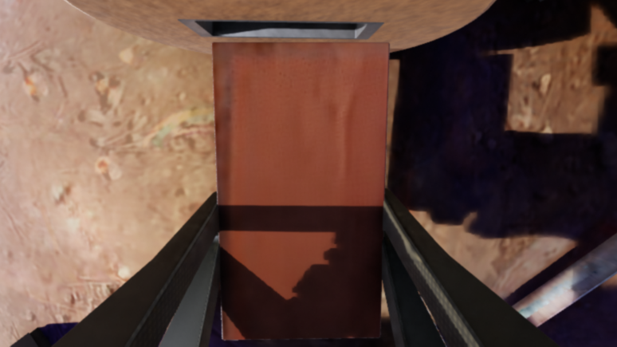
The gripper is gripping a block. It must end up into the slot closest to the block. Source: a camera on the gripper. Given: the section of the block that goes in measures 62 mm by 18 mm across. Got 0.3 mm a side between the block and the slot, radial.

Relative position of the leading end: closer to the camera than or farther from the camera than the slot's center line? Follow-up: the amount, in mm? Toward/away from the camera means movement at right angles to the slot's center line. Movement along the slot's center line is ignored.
4.5 mm closer

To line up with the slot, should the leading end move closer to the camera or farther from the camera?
Farther

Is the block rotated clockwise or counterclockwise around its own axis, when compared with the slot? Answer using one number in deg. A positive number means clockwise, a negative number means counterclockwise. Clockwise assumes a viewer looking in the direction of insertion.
1

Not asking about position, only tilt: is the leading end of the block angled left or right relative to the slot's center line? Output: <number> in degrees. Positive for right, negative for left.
-1

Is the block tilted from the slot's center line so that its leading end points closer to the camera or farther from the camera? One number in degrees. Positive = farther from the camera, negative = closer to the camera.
-3

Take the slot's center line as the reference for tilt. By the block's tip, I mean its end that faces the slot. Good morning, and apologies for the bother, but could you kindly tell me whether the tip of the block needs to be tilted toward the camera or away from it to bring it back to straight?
Away
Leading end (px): (300, 46)
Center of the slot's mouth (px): (283, 30)
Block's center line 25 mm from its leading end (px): (300, 112)
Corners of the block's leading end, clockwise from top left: (210, 41), (390, 41), (374, 51), (226, 51)
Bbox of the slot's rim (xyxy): [193, 20, 368, 38]
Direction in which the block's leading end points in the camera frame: [0.00, -1.00, -0.10]
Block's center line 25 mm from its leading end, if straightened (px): (299, 112)
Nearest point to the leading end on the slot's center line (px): (282, 49)
